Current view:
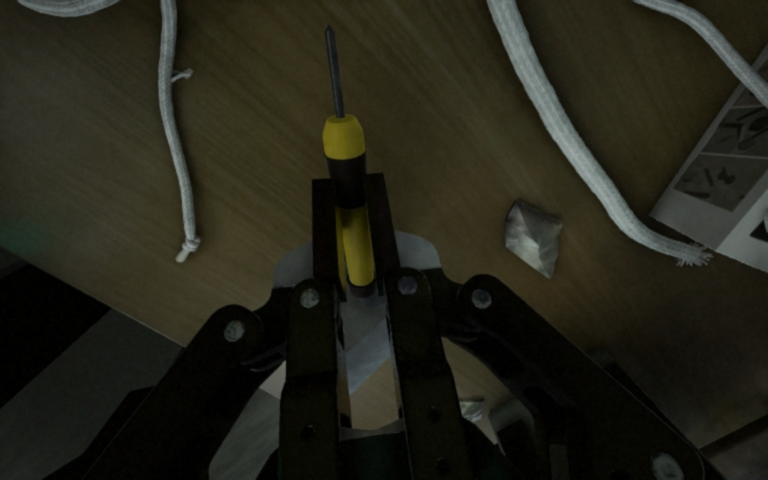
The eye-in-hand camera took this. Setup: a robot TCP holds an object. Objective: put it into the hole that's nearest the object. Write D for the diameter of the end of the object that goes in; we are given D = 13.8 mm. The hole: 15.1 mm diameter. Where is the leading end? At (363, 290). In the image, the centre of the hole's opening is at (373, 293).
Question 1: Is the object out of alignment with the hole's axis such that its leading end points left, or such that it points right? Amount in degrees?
6° left

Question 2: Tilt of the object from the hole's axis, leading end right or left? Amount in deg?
6° left

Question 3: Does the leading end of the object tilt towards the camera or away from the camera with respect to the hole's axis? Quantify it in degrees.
11° towards

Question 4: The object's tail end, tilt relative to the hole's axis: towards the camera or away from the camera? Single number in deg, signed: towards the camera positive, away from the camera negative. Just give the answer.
-11

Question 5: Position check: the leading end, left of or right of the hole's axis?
left

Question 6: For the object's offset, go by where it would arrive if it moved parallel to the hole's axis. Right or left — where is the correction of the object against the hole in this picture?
Right
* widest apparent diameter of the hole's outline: 31 px
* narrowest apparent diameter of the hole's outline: 27 px
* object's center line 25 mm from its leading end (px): (358, 250)
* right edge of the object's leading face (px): (375, 287)
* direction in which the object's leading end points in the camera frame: [0.05, 0.78, 0.63]
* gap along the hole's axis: 7.2 mm
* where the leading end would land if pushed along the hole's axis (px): (365, 297)
